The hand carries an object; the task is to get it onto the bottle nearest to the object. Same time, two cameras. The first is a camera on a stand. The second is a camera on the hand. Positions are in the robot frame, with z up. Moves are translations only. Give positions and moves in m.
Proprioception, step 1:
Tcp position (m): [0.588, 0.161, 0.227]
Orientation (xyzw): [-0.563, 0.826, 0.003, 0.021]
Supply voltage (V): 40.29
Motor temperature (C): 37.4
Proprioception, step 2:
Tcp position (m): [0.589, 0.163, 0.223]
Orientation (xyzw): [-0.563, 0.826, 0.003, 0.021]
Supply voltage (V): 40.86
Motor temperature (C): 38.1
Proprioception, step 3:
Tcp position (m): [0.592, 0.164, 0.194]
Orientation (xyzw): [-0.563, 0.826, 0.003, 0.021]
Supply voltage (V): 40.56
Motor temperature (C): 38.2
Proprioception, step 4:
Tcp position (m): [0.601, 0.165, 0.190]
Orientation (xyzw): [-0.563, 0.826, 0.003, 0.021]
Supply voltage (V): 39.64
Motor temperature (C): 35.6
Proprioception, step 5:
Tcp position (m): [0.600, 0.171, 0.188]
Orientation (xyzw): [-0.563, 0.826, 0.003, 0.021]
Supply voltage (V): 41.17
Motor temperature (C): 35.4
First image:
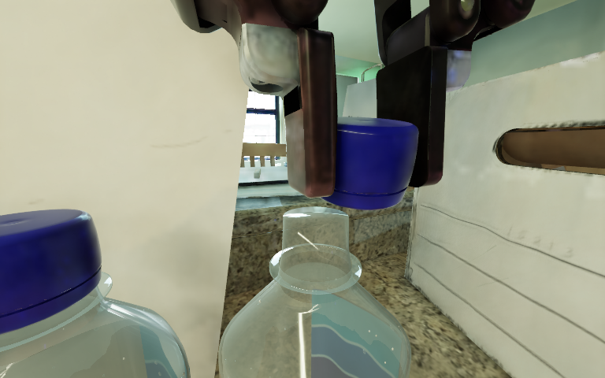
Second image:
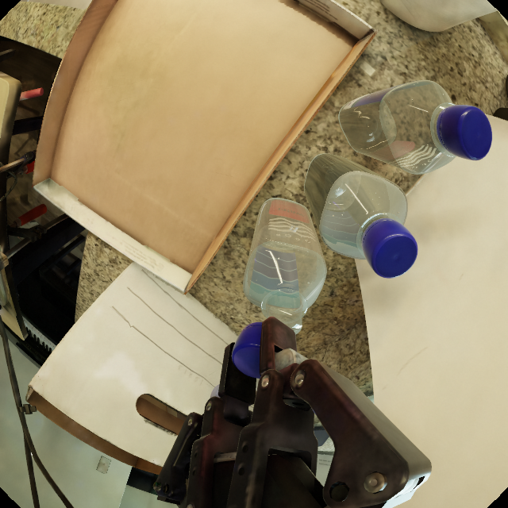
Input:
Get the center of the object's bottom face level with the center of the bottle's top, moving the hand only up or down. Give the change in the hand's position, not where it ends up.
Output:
[0.000, 0.000, -0.010]

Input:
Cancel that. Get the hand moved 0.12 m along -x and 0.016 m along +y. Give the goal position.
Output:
[0.480, 0.187, 0.188]

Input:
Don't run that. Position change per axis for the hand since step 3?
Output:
[0.008, 0.007, -0.006]

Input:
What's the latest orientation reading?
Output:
[-0.563, 0.826, 0.003, 0.021]
